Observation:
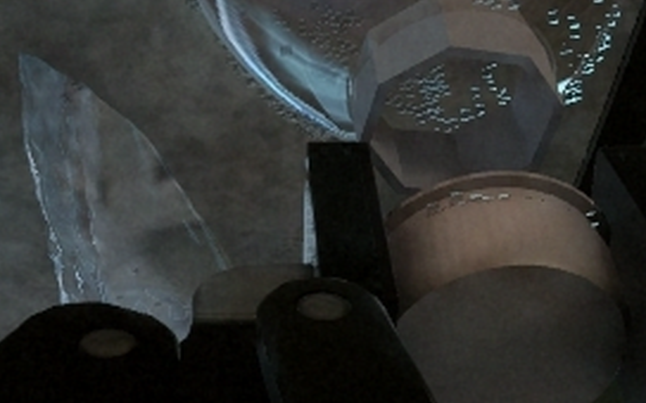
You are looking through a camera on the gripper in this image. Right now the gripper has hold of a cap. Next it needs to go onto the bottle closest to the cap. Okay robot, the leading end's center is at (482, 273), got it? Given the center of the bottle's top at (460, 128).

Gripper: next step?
Tilt the cap's back end 3° away from the camera, pivoting on its leading end. Move the cap 1.8 mm right and 7.4 mm toward the camera. Then slide it straight on.

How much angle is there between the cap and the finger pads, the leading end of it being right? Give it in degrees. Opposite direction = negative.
-4

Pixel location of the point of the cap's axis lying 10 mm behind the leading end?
(500, 334)

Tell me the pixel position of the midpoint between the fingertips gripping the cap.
(474, 223)

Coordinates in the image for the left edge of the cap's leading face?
(353, 307)

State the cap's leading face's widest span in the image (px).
269 px

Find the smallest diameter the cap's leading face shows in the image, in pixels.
193 px

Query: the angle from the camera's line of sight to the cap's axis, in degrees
44°

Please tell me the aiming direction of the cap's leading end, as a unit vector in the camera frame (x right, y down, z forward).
[-0.08, -0.59, 0.81]

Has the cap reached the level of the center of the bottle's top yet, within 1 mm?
no

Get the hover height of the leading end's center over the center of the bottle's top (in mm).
16.7 mm

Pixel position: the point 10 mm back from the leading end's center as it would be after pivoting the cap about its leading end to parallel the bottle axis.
(499, 338)

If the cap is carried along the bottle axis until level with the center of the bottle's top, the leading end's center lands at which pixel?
(457, 175)
